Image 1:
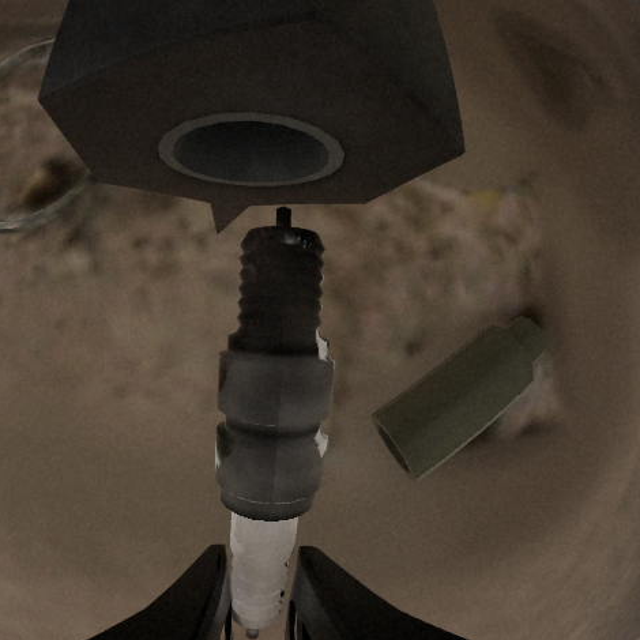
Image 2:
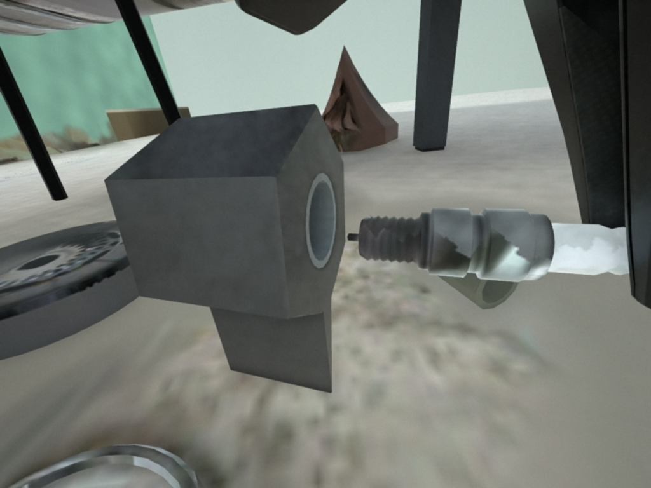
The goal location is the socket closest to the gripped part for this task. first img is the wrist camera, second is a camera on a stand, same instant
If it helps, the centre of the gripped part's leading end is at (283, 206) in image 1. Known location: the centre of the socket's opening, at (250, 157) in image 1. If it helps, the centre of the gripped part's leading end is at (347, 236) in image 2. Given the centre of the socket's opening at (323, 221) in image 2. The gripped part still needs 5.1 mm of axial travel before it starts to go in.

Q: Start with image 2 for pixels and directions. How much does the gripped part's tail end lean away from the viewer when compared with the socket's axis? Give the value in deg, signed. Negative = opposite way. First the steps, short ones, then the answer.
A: If it were straight, the gripped part would be seen about 77° from end-on
It's seen about 77° from end-on
Its tail end leans 77 - 77 = 0°
So: 0

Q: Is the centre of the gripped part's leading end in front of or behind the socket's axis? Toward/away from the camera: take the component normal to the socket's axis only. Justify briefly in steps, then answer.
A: Image 2: leading end at (347, 236), socket at (323, 221)
Image 1: leading end at (283, 206), socket at (250, 157)
Let g be the gap along the axis, d the offset away from image 2's camera, and s the offset downward in image 2
s ≈ 4.2 mm
In image 2 it looks 7.3 mm out along the axis: 0.95 g + 0.31 d - 0.01 s = 7.3
In image 1 it looks 5.6 mm across the axis (right is positive): 0.91 d - 0.42 s = 5.6
Solving: g = 5.1 mm, d = 8.1 mm
So: behind

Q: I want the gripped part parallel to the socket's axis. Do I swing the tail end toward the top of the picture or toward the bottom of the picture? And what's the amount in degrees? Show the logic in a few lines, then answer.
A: Leading end at (347, 236)
50 mm back along its center line: (544, 247)
If it were straight, that would be at (544, 246)
The difference has a component of 0.8 px toward the bottom of the picture
At about 4.04 px/mm, that's 0.8 / 4.04 = 0.2 mm
Its tail end leans asin(0.2 / 50) = 0° that way
So: 0°

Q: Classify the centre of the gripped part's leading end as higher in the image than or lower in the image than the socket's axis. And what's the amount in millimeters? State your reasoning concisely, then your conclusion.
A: Leading end at (347, 236), socket at (323, 221)
Gap along the axis ≈ 5.1 mm
Pushed straight in, it lands at (330, 236)
Its miss has a component of 14.4 px toward the bottom of the picture
Scale that way ≈ 3.41 px/mm
Offset = 14.4 / 3.41 = 4.2 mm
So: 4.2 mm lower
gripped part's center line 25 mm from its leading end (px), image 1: (276, 363)
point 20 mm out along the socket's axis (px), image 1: (244, 296)
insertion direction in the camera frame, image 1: [0.05, -0.99, -0.09]
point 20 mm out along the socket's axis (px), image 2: (397, 223)
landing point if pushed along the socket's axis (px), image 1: (284, 176)
